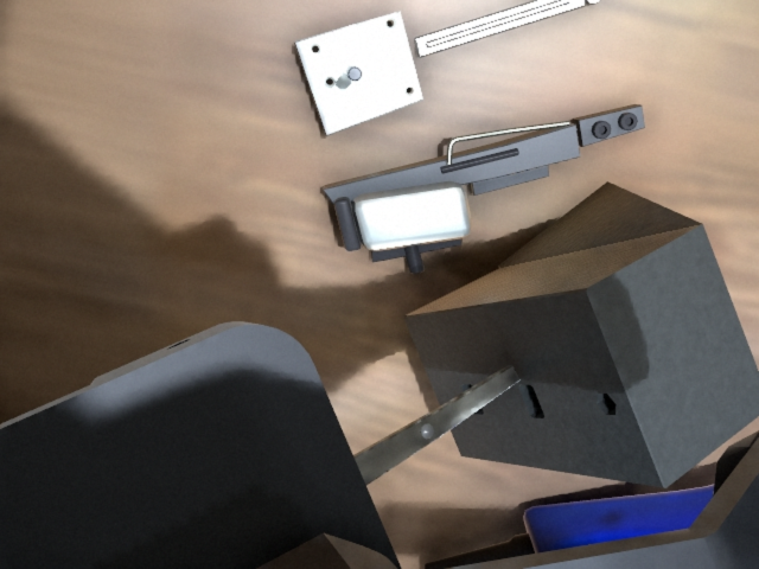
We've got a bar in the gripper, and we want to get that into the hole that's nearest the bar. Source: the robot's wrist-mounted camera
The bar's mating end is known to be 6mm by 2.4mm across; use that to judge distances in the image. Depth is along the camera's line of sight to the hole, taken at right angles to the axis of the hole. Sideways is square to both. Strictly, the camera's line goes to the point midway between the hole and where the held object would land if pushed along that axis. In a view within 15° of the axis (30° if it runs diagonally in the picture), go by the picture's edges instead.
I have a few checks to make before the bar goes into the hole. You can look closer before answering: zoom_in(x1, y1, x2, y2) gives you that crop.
zoom_in(450, 310, 600, 460)
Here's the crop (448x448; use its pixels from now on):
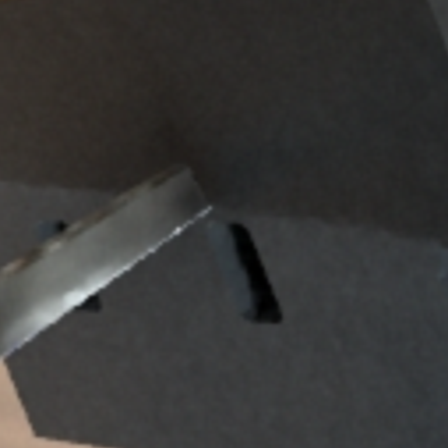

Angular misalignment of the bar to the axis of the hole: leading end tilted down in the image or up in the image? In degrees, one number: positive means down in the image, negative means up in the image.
-1.1

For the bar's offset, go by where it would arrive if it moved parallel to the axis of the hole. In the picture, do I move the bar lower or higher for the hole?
Move it lower in the picture.

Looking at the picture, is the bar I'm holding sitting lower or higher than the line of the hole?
higher
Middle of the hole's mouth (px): [243, 272]
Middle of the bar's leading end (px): [196, 184]
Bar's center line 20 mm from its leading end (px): [32, 286]
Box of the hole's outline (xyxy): [201, 222, 286, 324]
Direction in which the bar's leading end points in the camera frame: [0.79, -0.39, 0.47]
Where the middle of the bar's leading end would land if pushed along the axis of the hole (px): [204, 179]
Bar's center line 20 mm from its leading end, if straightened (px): [29, 283]
